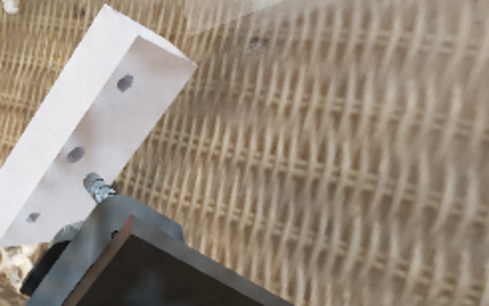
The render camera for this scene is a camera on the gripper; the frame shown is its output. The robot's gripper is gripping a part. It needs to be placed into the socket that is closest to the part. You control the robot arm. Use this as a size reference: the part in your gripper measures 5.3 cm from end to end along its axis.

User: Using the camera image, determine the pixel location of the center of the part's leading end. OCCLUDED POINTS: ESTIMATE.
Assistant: [89, 178]
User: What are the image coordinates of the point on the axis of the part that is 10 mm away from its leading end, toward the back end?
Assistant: [101, 193]
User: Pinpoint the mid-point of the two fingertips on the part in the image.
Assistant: [124, 222]
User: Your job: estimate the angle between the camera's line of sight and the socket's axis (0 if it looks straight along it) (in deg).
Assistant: 56.6°
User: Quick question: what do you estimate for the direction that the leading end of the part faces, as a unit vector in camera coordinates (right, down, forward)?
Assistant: [-0.60, -0.65, 0.47]
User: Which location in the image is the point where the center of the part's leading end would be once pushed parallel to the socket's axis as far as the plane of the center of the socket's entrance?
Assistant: [71, 157]
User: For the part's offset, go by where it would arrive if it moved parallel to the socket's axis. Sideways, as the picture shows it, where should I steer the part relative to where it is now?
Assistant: Further right
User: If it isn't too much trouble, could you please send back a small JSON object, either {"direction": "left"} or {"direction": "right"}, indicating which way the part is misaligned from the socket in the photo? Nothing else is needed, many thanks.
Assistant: {"direction": "left"}
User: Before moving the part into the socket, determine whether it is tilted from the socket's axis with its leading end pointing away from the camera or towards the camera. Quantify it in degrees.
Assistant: Hard to tell from this view: probably between 7.0° towards and 21.0° away. A closer look or another angle would help.
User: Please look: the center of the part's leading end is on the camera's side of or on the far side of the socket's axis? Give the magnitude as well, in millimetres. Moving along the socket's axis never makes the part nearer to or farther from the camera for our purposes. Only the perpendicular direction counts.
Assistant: Camera's side, 0.6 mm
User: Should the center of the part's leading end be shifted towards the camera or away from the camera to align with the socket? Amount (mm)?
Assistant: Away, 0.6 mm
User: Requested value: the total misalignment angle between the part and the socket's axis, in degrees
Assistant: 3.0°
